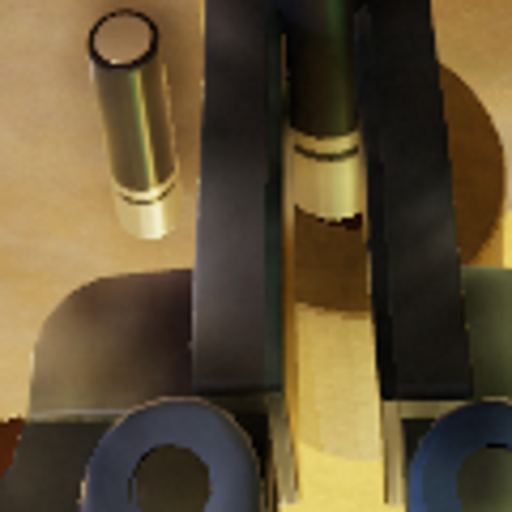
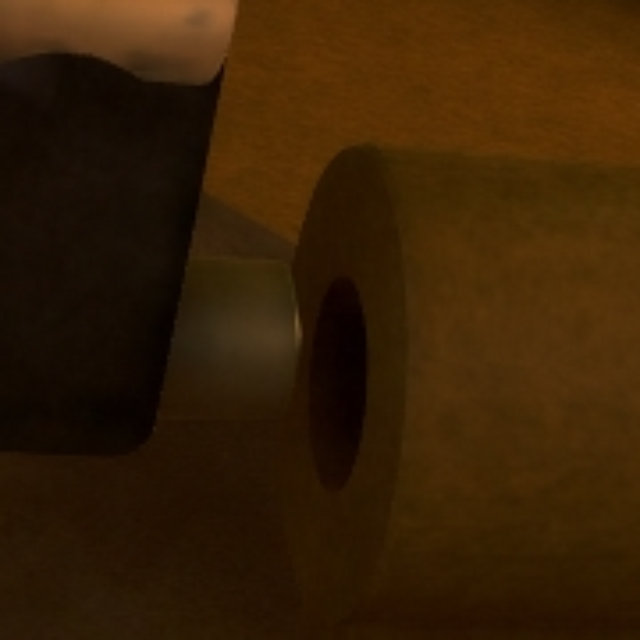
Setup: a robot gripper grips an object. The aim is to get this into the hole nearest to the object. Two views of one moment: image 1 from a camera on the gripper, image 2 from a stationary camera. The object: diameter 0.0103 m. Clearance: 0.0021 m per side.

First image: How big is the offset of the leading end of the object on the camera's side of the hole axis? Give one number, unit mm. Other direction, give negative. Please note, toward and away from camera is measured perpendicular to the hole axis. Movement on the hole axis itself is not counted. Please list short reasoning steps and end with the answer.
The first image: leading end at (333, 178), hole at (351, 162)
The second image: leading end at (295, 340), hole at (336, 383)
Let g be the gap along the axis, d the offset away from the first image's camera, and s the offset to the right in the first image
s ≈ -2.0 mm
In the first image it looks -1.4 mm out along the axis: 0.52 g + 0.85 d + 0.01 s = -1.4
In the second image it looks 2.7 mm out along the axis: 0.96 g + 0.12 d + 0.24 s = 2.7
Solving: g = 3.8 mm, d = -4.0 mm
So: 4.0

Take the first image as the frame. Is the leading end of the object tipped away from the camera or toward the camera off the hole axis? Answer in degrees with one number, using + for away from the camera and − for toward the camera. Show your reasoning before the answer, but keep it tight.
Leading end at (333, 178)
20 mm back along its center line: (323, 54)
If it were straight, that would be at (323, 59)
The difference has a component of 5.2 px away from the camera
At about 9.28 px/mm, that's 5.2 / 9.28 = 0.6 mm
Its rear end leans asin(0.6 / 20) = 2° that way, so its leading end points toward the camera
So: -2

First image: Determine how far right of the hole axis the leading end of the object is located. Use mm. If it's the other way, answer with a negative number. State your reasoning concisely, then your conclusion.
Leading end at (333, 178), hole at (351, 162)
Gap along the axis ≈ 3.8 mm
Pushed straight in, it lands at (335, 199)
Its miss has a component of 19.0 px left
Scale that way ≈ 9.69 px/mm
Offset = 19.0 / 9.69 = 2.0 mm
So: -2.0
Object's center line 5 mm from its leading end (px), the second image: (218, 338)
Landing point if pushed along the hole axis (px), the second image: (353, 343)
